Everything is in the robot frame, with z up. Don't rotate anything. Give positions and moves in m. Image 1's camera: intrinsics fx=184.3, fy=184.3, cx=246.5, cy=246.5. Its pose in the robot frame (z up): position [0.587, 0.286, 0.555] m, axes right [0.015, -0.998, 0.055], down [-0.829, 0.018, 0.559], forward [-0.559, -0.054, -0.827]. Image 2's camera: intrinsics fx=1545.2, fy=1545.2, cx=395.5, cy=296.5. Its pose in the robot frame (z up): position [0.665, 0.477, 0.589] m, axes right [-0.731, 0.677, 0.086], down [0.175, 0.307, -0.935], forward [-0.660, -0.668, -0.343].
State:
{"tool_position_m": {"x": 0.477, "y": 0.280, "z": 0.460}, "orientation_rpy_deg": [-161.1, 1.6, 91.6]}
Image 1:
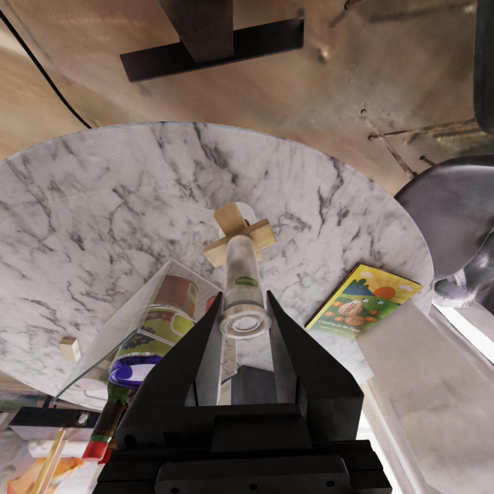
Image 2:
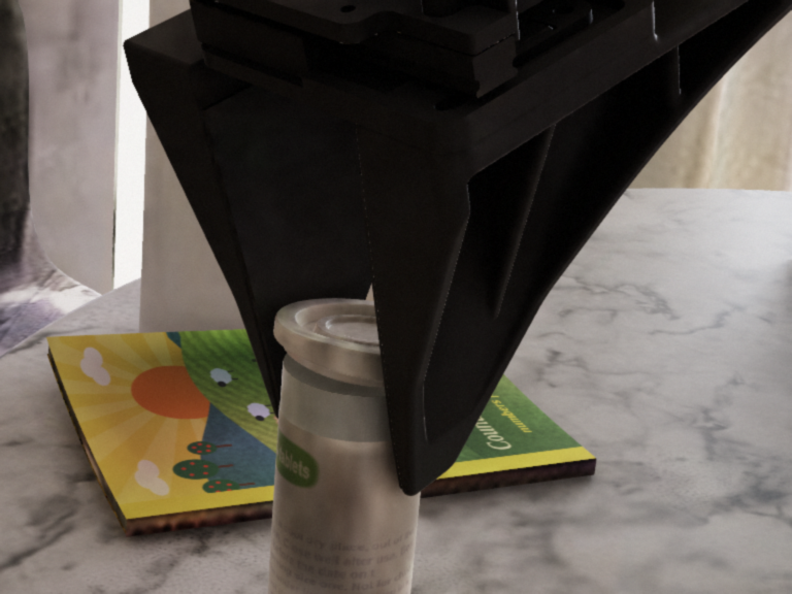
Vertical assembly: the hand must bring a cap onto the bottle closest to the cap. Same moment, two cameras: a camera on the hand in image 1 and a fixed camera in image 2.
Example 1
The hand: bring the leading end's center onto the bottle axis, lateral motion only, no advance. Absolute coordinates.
{"x": 0.479, "y": 0.281, "z": 0.460}
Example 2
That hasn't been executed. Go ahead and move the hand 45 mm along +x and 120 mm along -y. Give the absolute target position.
{"x": 0.522, "y": 0.160, "z": 0.460}
